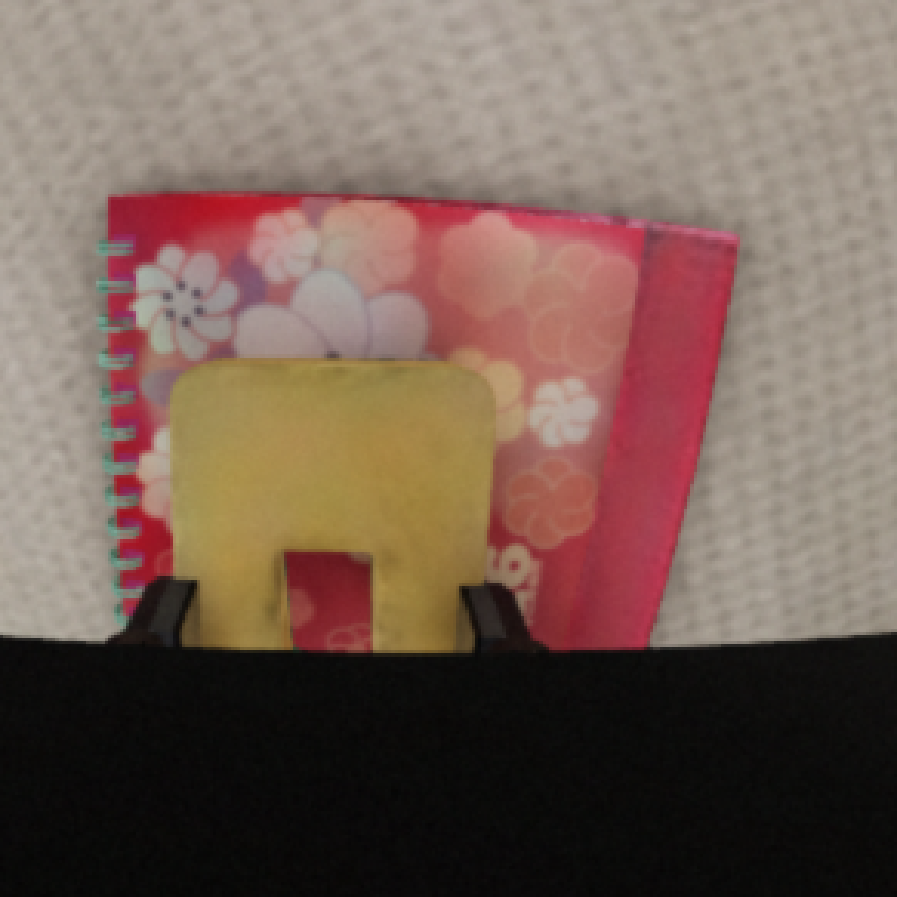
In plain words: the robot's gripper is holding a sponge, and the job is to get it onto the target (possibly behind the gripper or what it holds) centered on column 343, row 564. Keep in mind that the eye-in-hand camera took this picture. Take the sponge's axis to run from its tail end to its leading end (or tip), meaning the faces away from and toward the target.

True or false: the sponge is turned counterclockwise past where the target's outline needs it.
True

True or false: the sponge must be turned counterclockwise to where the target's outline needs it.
False

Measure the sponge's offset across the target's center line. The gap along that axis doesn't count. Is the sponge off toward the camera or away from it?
toward

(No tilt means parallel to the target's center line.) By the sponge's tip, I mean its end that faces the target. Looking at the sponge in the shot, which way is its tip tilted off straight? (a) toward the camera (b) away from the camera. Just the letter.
b

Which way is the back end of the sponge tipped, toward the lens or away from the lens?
Toward the lens

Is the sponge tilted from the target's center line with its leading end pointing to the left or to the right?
left

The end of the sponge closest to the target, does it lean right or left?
It leans left.
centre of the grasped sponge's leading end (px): [330, 575]
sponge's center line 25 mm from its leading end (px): [329, 611]
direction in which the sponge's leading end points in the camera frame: [0.00, -0.21, 0.98]
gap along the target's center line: 26.4 mm
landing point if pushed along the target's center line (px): [344, 531]
